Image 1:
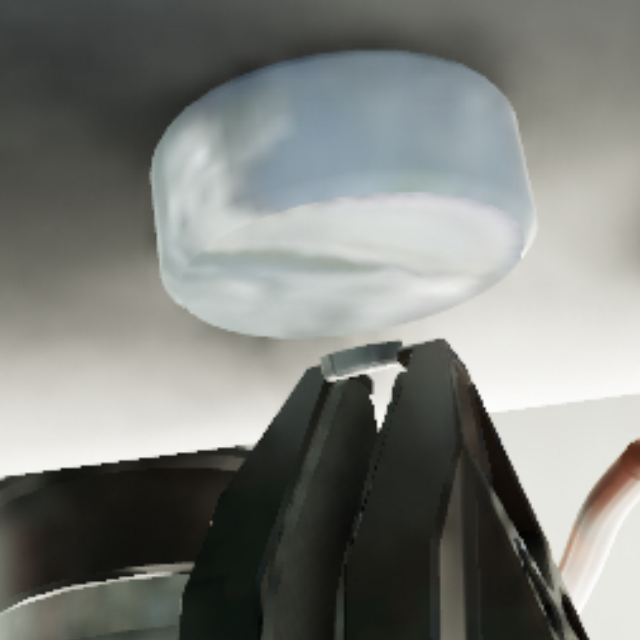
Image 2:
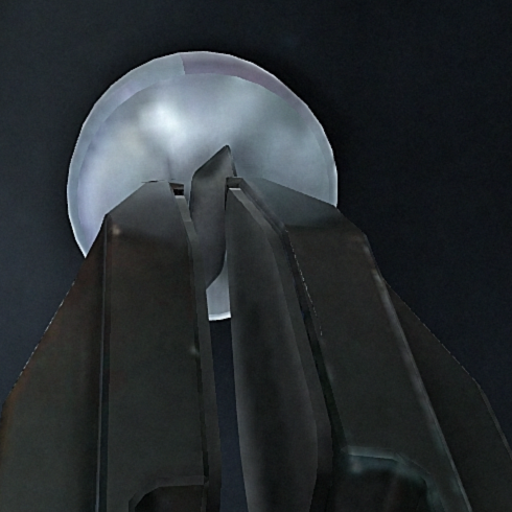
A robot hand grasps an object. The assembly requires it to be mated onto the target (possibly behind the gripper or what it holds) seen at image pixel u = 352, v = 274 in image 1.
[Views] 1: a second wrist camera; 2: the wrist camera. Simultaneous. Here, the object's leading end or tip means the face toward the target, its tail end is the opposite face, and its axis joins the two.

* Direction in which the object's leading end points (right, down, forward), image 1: [-0.27, -0.96, 0.03]

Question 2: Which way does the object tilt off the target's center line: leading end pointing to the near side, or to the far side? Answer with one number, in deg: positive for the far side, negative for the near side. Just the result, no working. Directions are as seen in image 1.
-17

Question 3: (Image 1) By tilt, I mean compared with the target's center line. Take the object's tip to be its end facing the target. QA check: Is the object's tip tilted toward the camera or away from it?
The tip is tilted 17° toward the camera.

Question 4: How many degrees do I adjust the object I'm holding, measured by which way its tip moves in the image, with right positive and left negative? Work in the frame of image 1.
7°

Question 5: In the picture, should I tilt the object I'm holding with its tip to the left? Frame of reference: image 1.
No
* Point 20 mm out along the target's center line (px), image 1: [384, 474]
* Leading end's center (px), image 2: [209, 219]
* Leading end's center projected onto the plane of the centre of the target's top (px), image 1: [348, 273]
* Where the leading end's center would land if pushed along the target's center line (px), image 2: [204, 202]

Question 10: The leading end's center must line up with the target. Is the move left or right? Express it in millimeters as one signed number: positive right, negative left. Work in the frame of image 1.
0

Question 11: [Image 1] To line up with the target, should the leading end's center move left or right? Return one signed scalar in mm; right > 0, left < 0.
0
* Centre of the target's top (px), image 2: [202, 198]
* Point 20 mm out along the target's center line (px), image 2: [216, 246]
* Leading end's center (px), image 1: [360, 349]
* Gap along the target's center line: 8 mm
